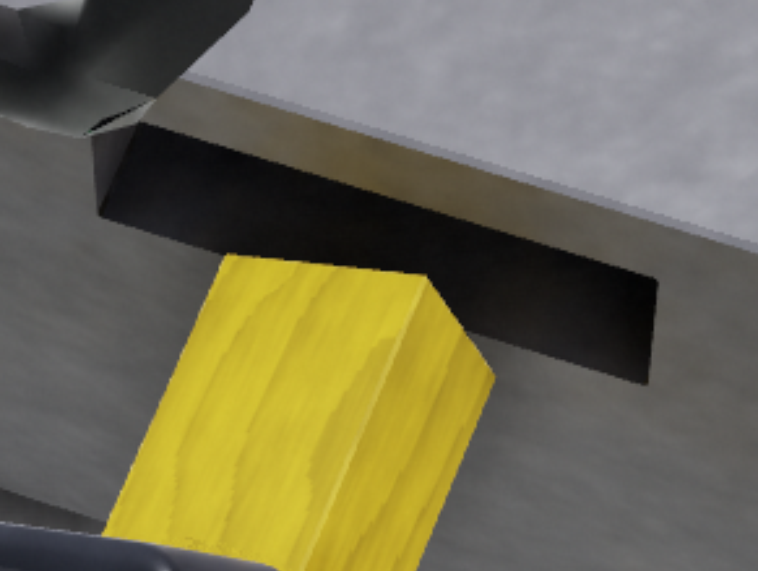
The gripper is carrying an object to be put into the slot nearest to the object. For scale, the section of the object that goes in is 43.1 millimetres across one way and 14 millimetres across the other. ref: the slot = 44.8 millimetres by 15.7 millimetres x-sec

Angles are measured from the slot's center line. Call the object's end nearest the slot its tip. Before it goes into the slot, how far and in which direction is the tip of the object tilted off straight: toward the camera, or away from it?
4° toward the camera
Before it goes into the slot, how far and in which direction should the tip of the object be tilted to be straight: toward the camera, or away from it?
4° away from the camera
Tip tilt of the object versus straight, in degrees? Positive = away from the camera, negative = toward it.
-4°
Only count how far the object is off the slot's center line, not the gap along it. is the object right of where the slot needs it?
yes
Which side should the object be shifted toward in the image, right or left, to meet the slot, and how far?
Left, 1.3 mm
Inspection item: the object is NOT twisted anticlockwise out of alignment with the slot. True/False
False
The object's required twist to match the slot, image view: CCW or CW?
CW
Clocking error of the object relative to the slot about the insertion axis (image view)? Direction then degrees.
CCW 24 deg
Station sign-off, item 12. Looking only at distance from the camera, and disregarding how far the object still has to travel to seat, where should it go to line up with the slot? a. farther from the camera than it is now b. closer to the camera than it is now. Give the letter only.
b
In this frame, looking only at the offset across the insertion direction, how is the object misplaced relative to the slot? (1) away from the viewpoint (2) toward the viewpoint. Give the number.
1
